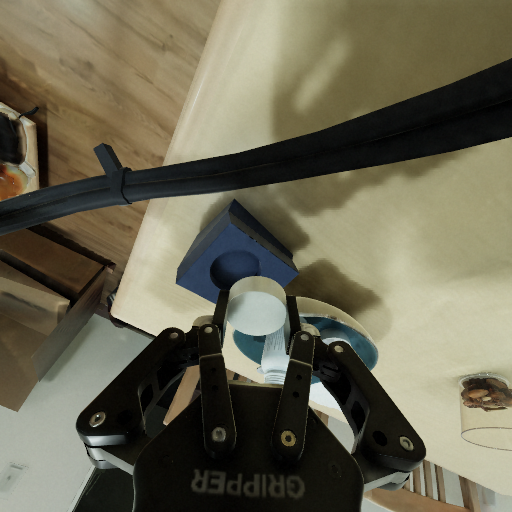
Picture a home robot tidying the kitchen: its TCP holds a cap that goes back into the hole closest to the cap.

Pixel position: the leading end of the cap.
(257, 299)
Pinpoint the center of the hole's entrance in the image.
(236, 272)
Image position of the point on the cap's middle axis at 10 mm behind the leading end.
(256, 308)
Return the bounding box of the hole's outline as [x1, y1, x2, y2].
[209, 249, 261, 291]
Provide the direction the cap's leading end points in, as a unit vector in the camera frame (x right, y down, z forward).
[0.04, -0.54, 0.84]
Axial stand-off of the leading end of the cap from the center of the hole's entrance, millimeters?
35.7 mm
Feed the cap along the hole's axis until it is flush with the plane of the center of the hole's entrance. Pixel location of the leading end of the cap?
(249, 271)
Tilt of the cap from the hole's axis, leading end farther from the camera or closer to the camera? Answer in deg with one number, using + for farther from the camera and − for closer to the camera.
2.6
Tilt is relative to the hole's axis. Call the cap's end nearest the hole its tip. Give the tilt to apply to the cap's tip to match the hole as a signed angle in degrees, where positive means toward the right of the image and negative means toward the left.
-12.6°
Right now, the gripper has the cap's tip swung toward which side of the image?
Right
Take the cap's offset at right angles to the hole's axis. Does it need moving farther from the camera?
No.
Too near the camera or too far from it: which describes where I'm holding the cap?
Too far from it.
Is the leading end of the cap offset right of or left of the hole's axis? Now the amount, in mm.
11.4 mm right
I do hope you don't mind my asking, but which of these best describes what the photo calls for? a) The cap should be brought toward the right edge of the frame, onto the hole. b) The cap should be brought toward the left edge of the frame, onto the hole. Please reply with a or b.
b
